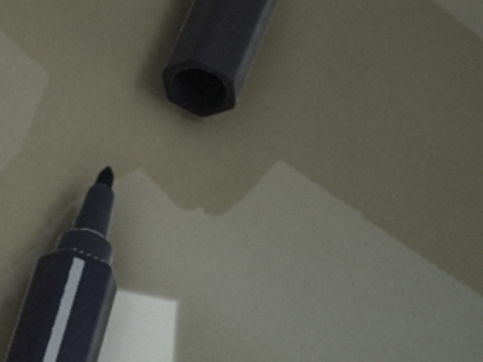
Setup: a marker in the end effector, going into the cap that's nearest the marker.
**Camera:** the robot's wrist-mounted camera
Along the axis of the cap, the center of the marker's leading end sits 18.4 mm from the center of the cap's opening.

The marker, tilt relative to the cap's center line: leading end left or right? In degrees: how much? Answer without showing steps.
Left, 6°
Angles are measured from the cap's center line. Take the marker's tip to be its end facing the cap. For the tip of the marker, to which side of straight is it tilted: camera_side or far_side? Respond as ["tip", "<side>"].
["tip", "far_side"]
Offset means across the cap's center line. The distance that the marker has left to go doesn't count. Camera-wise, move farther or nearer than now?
Farther
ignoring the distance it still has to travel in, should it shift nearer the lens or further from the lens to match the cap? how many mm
further from the lens, 2 mm
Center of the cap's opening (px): (198, 90)
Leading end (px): (109, 166)
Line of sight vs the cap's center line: 50°
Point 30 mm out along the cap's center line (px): (125, 262)
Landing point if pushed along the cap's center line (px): (154, 64)
